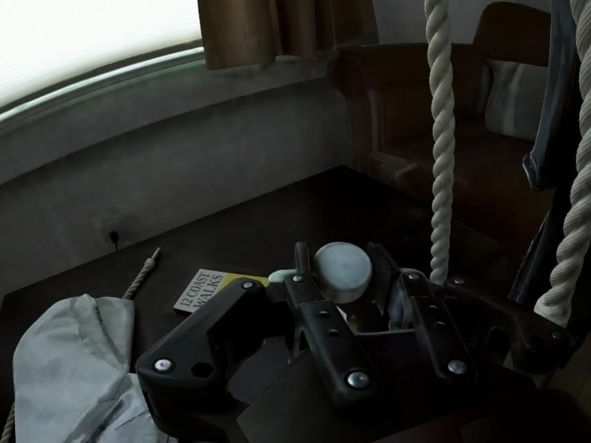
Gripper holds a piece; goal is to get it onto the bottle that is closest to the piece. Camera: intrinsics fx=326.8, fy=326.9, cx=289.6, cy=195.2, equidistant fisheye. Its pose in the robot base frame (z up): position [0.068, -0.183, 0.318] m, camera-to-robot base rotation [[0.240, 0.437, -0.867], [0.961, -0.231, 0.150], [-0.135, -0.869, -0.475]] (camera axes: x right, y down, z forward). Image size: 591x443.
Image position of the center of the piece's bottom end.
[339, 277]

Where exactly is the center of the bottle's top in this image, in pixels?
[326, 319]

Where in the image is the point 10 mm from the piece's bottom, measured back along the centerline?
[342, 267]

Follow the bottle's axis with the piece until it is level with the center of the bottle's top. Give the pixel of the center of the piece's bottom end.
[341, 320]

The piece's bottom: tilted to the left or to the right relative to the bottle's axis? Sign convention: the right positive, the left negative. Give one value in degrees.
-10

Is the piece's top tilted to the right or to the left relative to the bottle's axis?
right

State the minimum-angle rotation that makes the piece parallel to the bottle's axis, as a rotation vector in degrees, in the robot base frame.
[5, -18, 0]

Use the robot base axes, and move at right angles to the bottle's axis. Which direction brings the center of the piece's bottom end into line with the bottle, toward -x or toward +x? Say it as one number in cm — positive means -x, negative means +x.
0.40

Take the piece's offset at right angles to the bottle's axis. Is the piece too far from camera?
No

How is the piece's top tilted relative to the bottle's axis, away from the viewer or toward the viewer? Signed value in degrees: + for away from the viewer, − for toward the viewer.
-16

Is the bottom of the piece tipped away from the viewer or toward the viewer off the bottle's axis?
away

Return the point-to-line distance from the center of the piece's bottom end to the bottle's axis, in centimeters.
0.88 cm
